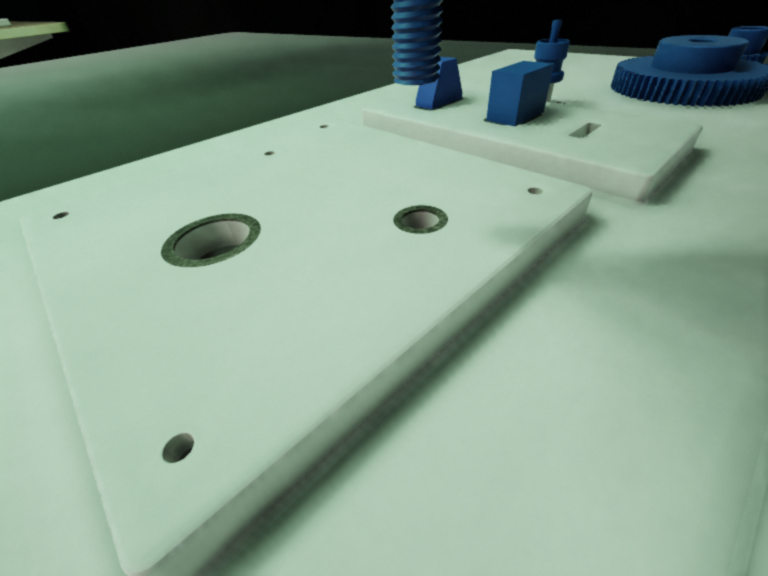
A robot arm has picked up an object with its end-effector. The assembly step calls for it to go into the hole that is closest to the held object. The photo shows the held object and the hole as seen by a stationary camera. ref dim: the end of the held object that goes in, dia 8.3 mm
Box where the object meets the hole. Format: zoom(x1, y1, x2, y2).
zoom(240, 0, 630, 390)
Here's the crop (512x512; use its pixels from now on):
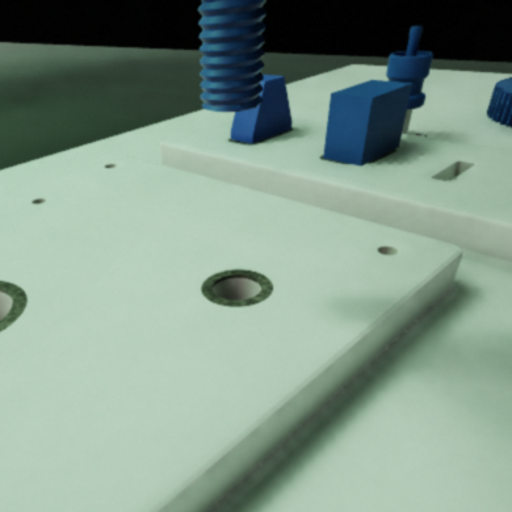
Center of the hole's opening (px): (236, 286)
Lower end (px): (231, 104)
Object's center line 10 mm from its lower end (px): (231, 8)
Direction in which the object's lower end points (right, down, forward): [0.06, 0.73, 0.68]
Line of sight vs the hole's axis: 59.3°
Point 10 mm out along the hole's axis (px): (237, 233)
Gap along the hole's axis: 29 mm
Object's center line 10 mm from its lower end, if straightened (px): (230, 8)
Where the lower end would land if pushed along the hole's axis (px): (231, 293)
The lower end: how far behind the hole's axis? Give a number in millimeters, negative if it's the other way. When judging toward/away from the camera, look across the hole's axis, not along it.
-2
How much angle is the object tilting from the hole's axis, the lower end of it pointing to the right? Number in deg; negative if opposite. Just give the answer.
-0.2
